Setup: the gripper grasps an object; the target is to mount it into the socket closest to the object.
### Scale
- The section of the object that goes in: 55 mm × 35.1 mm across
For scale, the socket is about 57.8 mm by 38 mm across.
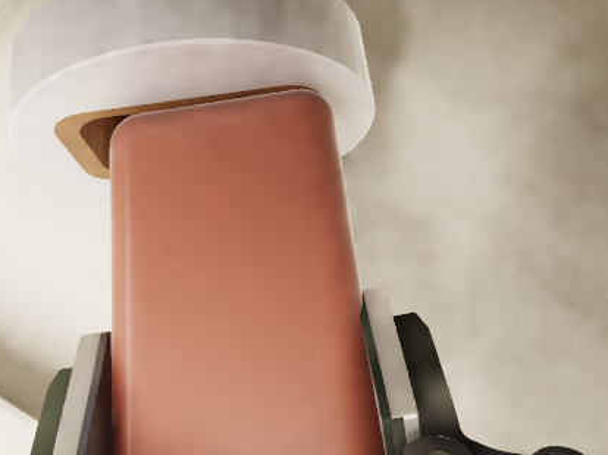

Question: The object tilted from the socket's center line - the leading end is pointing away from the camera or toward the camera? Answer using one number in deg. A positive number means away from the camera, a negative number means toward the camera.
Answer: -1
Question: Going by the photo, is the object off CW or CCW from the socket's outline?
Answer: It's off 3° CCW.
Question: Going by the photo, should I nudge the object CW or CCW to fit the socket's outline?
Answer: Nudge it 3° CW.
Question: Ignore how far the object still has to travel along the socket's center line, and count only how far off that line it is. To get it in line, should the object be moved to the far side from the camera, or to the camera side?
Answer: To the far side from the camera, 14 mm.
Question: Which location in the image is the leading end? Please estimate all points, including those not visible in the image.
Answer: [226, 121]
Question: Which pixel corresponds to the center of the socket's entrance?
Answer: [196, 137]
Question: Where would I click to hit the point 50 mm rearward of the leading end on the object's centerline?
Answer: [243, 319]
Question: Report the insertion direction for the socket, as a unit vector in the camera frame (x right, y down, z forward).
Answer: [-0.10, -0.88, 0.46]
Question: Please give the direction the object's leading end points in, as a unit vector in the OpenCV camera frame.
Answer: [-0.09, -0.89, 0.45]
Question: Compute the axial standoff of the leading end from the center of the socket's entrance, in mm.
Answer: 2 mm
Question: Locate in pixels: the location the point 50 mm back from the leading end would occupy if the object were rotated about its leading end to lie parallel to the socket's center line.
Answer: [244, 318]
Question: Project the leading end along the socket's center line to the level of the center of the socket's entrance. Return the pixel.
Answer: [225, 112]
